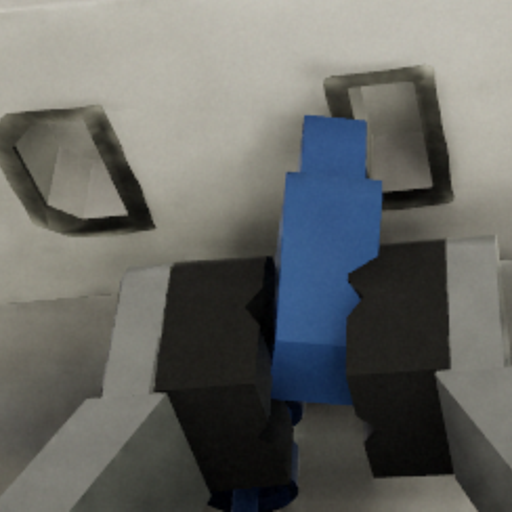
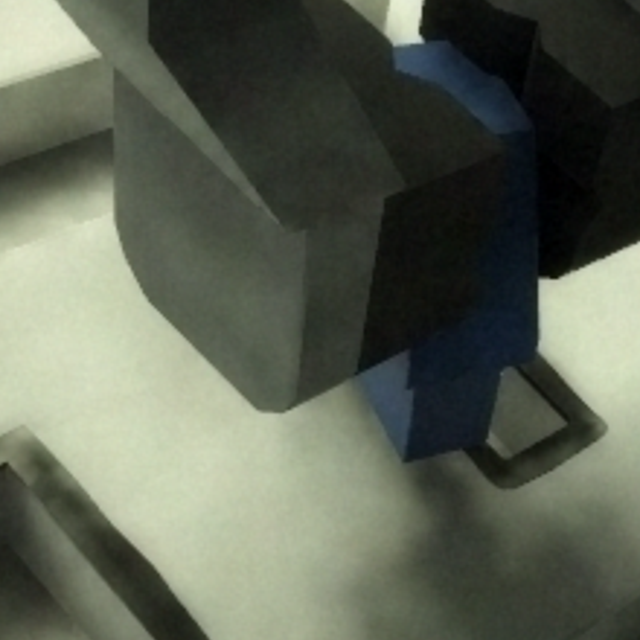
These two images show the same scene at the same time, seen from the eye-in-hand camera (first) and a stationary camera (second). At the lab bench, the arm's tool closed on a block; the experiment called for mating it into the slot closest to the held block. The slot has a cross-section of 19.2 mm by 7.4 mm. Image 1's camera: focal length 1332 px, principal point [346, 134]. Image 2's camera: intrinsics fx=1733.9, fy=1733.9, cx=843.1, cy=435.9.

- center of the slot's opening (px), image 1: [392, 142]
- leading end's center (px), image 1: [326, 176]
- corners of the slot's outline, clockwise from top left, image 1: [344, 87], [414, 80], [435, 192], [371, 198]
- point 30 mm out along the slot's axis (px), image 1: [396, 378]
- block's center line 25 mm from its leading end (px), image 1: [318, 364]
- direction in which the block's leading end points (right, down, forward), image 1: [0.02, -0.70, 0.71]
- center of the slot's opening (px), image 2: [461, 359]
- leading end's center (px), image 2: [395, 365]
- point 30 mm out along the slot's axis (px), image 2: [543, 76]
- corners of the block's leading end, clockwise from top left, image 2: [307, 290], [389, 274], [487, 443], [403, 464]
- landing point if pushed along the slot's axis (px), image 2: [387, 397]
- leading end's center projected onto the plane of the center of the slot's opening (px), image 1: [327, 149]
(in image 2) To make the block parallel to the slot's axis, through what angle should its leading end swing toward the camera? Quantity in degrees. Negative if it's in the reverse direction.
-3
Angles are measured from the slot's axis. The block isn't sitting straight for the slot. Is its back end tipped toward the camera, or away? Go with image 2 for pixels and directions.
Away
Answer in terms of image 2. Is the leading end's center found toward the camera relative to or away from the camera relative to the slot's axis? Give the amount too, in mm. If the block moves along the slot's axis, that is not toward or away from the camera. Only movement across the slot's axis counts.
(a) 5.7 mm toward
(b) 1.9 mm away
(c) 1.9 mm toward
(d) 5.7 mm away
a
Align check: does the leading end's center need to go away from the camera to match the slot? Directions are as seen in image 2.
yes
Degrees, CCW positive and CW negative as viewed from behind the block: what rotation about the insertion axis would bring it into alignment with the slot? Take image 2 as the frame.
16°
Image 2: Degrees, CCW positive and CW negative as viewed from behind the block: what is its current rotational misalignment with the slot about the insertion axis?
-16°
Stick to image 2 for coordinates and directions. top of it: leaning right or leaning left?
left
